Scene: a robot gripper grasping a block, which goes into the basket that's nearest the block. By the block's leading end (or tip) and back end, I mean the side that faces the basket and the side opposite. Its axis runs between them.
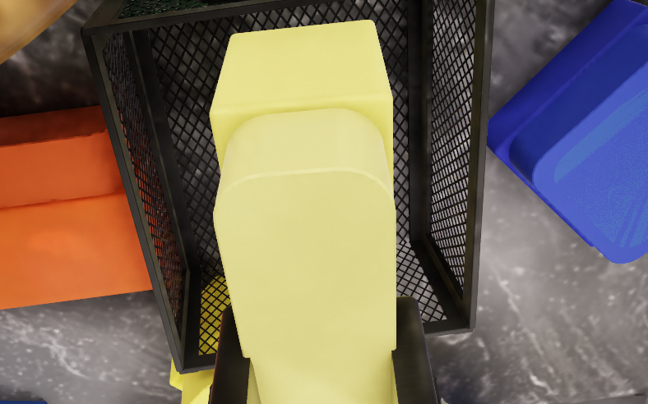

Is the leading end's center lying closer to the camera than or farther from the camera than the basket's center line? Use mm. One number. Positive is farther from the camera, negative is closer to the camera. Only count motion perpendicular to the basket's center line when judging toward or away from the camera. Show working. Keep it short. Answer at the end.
Leading end at [318, 208], basket at [310, 205]
Gap along the axis ≈ 11.9 mm
Pushed straight in, it lands at [312, 189]
Its miss has a component of 14.9 px closer to the camera
Scale that way ≈ 3.19 px/mm
Offset = 14.9 / 3.19 = 4.7 mm
=> -4.7

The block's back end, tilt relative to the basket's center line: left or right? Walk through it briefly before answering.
Leading end at [318, 208]
50 mm back along its center line: [321, 349]
If it were straight, that would be at [351, 327]
The difference has a component of 35.1 px left
At about 5.07 px/mm, that's 35.1 / 5.07 = 6.9 mm
Its back end leans asin(6.9 / 50) = 8° that way, so its leading end points right
=> Left

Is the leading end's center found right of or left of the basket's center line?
Right

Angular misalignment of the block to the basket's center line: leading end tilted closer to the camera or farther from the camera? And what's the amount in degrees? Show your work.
If it were straight, the block would be seen about 29° from end-on
It's seen about 34° from end-on
Its back end leans 34 - 29 = 5° farther from the camera, so its leading end points closer to the camera
=> Closer, 5 degrees

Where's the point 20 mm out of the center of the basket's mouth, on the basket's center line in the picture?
[319, 241]

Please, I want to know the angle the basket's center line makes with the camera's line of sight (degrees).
28 degrees

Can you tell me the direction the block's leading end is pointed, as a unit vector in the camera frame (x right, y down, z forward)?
[0.03, -0.63, 0.78]

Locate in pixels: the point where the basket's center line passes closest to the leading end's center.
[315, 225]
